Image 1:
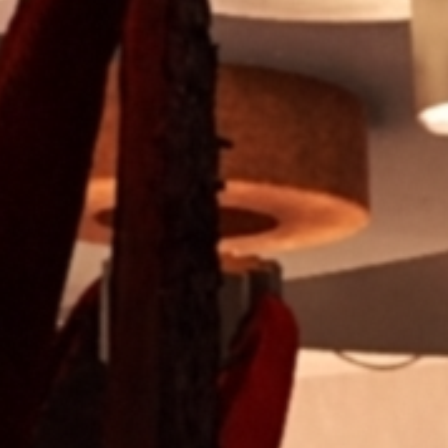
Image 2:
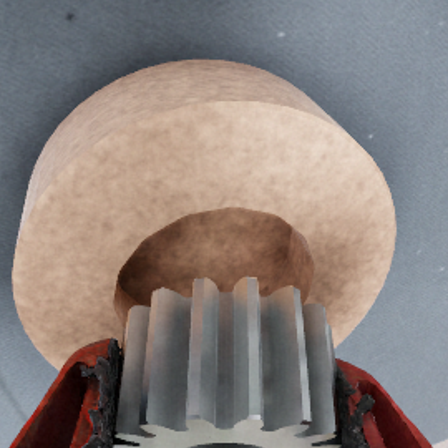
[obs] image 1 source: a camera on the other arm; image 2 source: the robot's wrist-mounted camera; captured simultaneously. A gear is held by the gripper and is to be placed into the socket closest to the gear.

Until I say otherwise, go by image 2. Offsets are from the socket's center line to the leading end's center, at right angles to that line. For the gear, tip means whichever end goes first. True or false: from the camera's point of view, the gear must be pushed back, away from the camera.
False

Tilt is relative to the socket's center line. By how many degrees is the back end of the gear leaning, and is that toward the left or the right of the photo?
15°, toward the left.

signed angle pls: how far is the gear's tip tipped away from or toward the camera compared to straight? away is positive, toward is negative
-10°

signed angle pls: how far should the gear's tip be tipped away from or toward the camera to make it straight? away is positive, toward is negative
+10°
